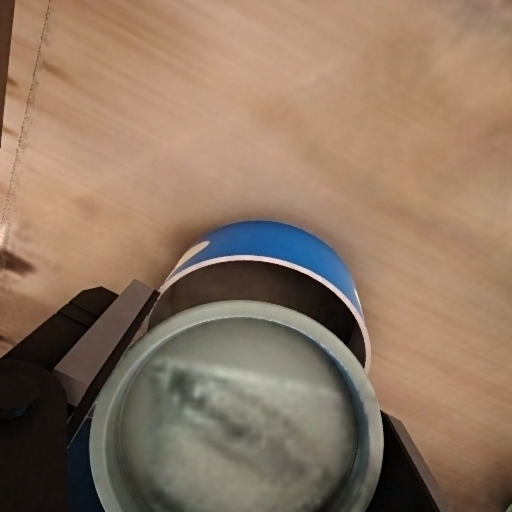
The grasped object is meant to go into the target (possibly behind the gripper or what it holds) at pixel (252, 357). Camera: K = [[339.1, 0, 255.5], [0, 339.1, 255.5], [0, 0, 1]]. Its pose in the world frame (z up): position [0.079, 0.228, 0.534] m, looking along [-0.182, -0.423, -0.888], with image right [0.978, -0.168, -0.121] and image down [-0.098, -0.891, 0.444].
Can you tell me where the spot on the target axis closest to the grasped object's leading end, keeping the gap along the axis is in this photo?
[244, 401]
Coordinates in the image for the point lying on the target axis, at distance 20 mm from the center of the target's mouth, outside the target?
[240, 421]
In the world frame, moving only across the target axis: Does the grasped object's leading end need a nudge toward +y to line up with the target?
Yes
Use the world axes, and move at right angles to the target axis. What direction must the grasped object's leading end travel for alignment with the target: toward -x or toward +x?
+x
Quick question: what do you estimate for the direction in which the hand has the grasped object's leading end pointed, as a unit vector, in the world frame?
[-0.22, -0.37, -0.90]
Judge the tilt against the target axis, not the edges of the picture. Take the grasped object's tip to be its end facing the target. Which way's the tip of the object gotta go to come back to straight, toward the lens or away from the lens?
Toward
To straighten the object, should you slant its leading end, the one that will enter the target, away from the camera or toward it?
toward
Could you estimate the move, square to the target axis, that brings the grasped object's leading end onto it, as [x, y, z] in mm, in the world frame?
[3.1, 9.1, 0.0]
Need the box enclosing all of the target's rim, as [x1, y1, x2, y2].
[146, 261, 365, 430]
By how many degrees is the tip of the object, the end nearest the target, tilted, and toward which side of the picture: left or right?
6° to the left
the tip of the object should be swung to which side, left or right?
right
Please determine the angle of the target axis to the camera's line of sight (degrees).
44°
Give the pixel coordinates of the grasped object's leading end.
[239, 427]
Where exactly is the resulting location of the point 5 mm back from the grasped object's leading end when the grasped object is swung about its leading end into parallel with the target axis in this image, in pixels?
[235, 447]
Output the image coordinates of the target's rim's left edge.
[146, 336]
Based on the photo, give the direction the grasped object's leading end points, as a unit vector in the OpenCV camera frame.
[-0.05, -0.05, 1.00]
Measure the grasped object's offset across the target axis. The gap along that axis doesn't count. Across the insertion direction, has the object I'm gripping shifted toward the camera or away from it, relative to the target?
It has shifted away from the camera.
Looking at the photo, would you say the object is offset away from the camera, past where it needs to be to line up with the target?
Yes
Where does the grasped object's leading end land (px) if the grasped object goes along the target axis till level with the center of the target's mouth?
[247, 382]
